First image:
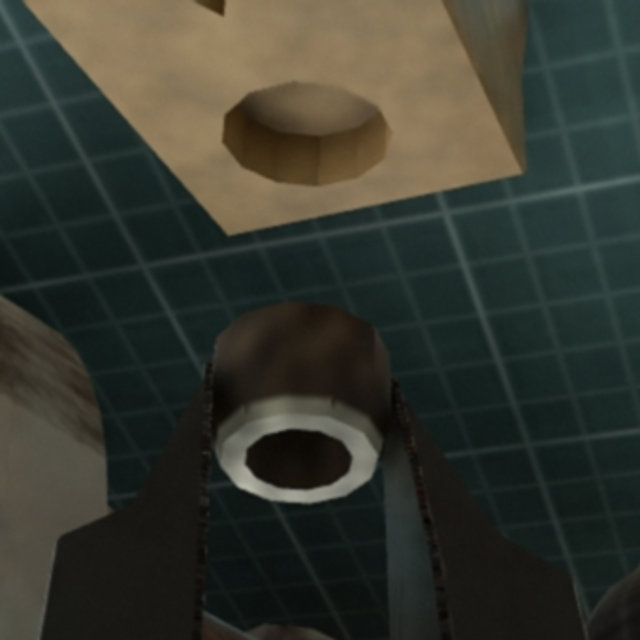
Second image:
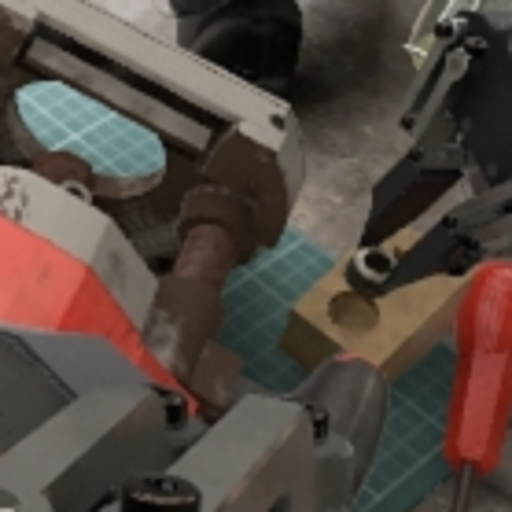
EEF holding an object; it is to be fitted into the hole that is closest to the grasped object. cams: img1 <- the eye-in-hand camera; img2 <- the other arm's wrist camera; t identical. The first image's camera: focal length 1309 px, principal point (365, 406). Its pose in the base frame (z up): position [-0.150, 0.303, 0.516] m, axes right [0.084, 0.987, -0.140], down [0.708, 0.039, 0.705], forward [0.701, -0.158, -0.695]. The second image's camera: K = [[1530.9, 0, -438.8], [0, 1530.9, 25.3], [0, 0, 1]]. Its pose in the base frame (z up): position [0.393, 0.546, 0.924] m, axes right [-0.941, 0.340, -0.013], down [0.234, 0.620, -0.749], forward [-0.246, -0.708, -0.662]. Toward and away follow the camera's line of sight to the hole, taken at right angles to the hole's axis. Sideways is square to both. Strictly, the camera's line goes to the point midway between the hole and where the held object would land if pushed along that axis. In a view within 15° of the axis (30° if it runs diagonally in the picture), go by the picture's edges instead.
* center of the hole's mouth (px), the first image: (306, 137)
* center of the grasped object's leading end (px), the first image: (301, 360)
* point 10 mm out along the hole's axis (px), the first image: (304, 208)
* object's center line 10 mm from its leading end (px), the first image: (299, 436)
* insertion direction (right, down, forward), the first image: [0.01, -0.91, 0.42]
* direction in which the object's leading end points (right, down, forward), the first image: [-0.01, -0.80, 0.60]
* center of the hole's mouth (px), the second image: (353, 311)
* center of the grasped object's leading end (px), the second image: (368, 278)
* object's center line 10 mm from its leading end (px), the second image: (375, 266)
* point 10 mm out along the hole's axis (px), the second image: (356, 301)
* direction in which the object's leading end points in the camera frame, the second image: [0.10, 0.62, 0.78]
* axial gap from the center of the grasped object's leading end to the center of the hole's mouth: 31 mm
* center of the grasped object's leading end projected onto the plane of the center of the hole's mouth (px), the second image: (360, 309)
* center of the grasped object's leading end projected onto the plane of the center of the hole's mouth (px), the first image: (308, 121)
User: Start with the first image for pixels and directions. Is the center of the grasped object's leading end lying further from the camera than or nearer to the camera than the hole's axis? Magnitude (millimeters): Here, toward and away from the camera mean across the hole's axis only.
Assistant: nearer, 3 mm
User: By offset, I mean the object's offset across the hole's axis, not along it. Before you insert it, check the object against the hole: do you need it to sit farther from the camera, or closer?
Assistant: Farther
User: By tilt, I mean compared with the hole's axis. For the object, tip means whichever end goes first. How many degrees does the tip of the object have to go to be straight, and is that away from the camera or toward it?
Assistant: 12°, toward the camera
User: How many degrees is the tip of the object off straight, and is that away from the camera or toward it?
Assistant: 12°, away from the camera
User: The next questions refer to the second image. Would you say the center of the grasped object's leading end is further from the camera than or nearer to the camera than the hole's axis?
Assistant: further
